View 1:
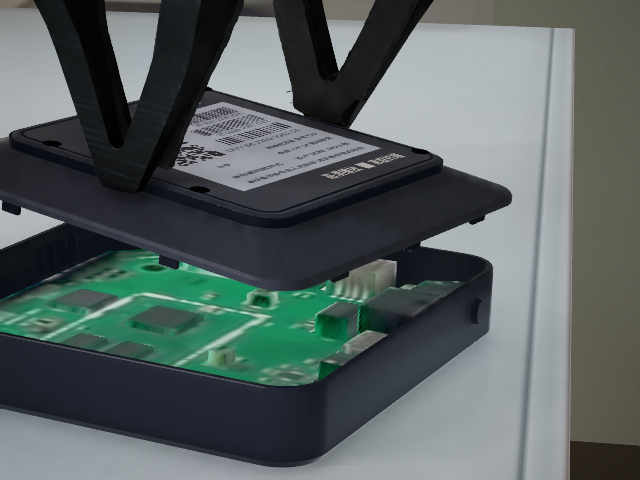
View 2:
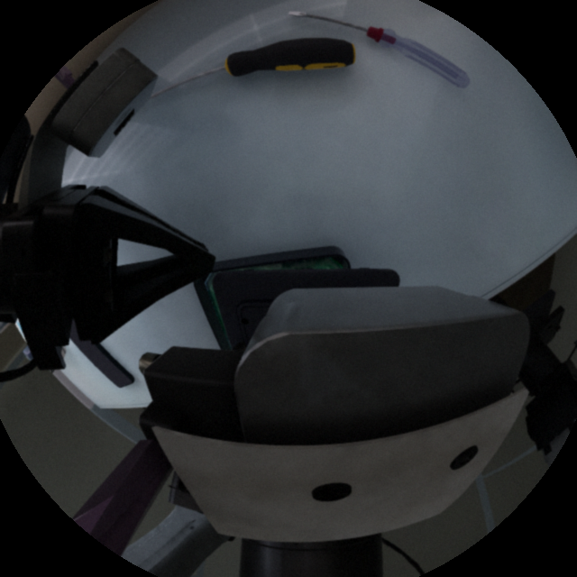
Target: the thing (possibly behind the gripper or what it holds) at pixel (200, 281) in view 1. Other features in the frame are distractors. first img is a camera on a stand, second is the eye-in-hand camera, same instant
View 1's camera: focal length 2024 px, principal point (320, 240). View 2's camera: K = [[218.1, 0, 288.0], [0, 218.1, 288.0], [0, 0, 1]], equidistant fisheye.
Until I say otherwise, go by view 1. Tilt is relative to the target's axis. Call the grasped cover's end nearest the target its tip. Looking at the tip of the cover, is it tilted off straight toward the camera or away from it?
Away
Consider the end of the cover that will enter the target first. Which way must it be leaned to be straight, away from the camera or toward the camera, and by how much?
Toward the camera, 3°
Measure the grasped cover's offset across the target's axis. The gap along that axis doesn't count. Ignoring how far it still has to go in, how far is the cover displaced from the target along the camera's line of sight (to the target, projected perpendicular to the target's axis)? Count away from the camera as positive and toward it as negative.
+21.2 mm
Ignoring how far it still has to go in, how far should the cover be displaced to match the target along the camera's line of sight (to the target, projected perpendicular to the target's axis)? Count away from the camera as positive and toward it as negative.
-21.2 mm
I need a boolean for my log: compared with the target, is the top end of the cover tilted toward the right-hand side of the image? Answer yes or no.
yes
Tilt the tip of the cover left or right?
Right
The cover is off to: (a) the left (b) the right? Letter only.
b
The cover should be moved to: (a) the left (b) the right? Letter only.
a
